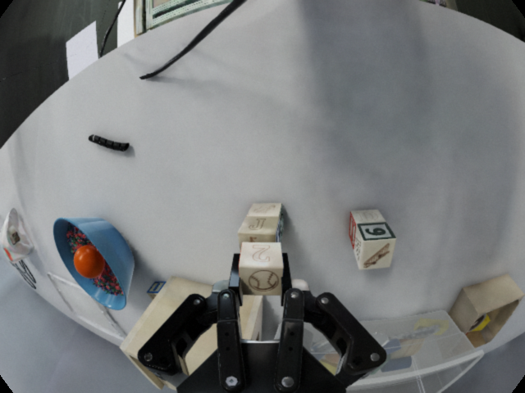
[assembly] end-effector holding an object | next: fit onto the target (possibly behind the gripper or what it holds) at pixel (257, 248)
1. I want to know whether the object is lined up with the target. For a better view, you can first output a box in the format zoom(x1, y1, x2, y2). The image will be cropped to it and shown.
zoom(230, 190, 330, 290)
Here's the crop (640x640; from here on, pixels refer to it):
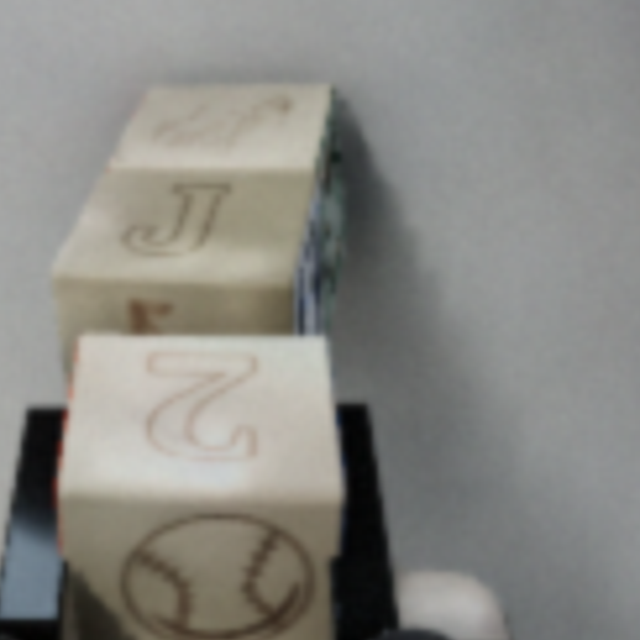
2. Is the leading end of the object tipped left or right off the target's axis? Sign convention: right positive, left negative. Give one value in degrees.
-10
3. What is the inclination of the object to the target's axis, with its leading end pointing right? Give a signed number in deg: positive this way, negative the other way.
-10
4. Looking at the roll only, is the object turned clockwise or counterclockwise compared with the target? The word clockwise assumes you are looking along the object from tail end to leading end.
Clockwise
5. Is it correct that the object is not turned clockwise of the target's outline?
No
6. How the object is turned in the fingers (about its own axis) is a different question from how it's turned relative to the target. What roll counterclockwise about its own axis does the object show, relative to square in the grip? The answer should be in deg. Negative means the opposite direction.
-2
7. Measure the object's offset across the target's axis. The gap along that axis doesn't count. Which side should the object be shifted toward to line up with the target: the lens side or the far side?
the lens side
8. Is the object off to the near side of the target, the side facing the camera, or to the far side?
far
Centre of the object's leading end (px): [202, 427]
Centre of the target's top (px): [177, 375]
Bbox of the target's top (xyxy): [46, 270, 302, 471]
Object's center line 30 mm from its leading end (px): [199, 592]
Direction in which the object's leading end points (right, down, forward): [0.00, -0.38, 0.93]
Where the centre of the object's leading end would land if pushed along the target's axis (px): [208, 406]
